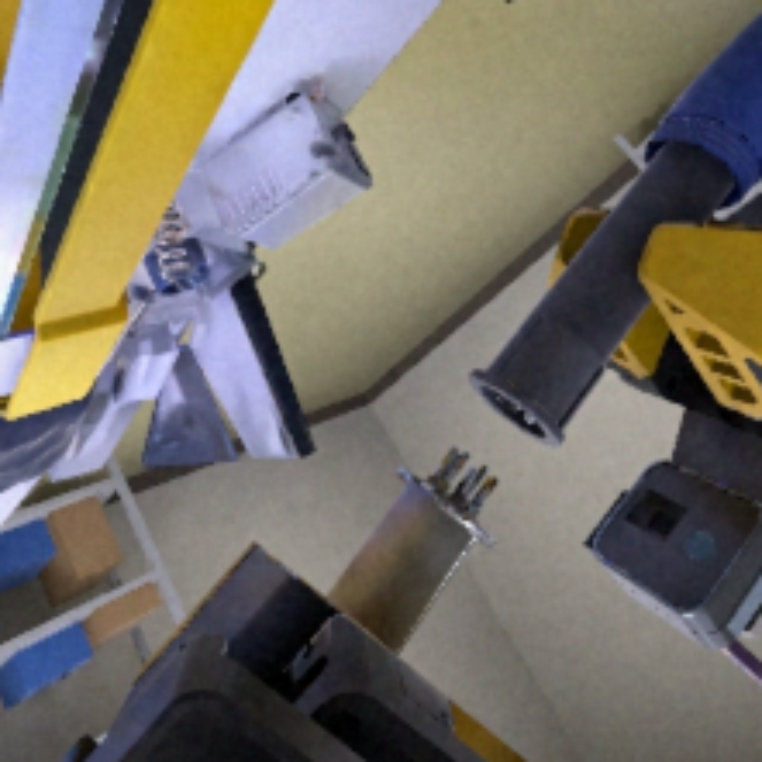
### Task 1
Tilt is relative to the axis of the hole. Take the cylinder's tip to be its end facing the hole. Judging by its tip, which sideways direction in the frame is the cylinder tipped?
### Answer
Left
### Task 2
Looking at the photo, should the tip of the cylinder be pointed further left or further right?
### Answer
It should be pointed further right.
